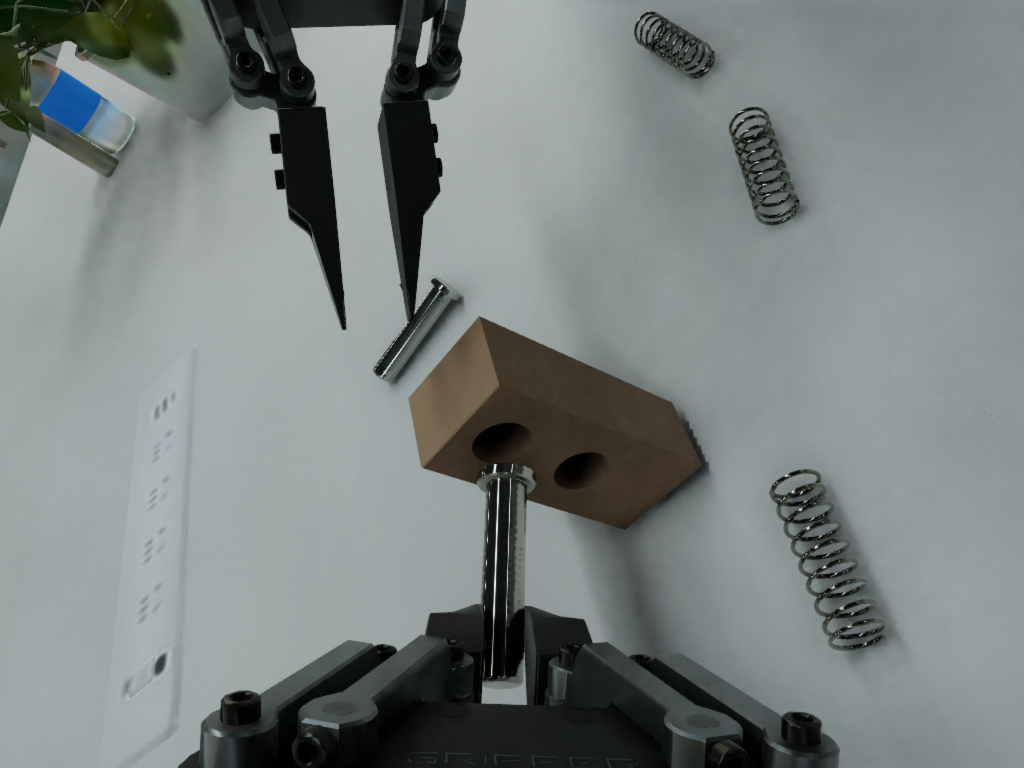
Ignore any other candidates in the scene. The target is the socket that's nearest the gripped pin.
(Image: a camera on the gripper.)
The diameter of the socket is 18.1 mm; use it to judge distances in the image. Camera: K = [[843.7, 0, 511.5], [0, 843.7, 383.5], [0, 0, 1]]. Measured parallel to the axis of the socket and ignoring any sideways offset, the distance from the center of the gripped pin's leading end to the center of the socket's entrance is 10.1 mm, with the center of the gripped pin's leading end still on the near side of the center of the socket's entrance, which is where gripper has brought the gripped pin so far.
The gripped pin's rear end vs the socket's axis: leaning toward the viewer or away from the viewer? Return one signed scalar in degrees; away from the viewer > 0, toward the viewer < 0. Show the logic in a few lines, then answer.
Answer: If it were straight, the gripped pin would be seen about 53° from end-on
It's seen about 65° from end-on
Its rear end leans 65 - 53 = 12° away from the viewer, so its leading end points toward the viewer
Final answer: 12

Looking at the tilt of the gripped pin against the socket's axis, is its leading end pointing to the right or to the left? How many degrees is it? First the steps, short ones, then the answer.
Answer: Leading end at [506, 474]
50 mm back along its center line: [501, 651]
If it were straight, that would be at [549, 630]
The difference has a component of 52.9 px to the left
At about 3.96 px/mm, that's 52.9 / 3.96 = 13.4 mm
Its rear end leans asin(13.4 / 50) = 16° that way, so its leading end points to the right
Final answer: 16 deg right

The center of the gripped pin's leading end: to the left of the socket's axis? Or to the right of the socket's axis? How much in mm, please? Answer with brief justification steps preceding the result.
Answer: Leading end at [506, 474], socket at [502, 443]
Gap along the axis ≈ 10.1 mm
Pushed straight in, it lands at [499, 448]
Its miss has a component of 3.6 px to the left
Scale that way ≈ 3.38 px/mm
Offset = 3.6 / 3.38 = 1.1 mm
Final answer: 1.1 mm left

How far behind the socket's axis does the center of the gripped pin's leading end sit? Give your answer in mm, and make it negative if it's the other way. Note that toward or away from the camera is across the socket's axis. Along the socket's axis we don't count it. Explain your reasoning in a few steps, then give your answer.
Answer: Leading end at [506, 474], socket at [502, 443]
Gap along the axis ≈ 10.1 mm
Pushed straight in, it lands at [499, 448]
Its miss has a component of 3.8 px away from the viewer
Scale that way ≈ 2.13 px/mm
Offset = 3.8 / 2.13 = 1.8 mm
Final answer: 1.8

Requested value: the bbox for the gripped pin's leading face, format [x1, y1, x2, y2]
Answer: [477, 461, 536, 486]

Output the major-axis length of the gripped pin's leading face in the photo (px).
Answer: 59

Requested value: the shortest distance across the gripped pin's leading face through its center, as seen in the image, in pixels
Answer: 25

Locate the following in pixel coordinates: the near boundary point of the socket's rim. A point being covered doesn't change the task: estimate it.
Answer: [496, 424]

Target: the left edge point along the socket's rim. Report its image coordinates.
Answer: [472, 451]

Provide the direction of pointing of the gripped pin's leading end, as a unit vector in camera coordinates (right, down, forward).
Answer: [0.03, -0.86, 0.51]

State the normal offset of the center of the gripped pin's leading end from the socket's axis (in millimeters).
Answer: 2.1
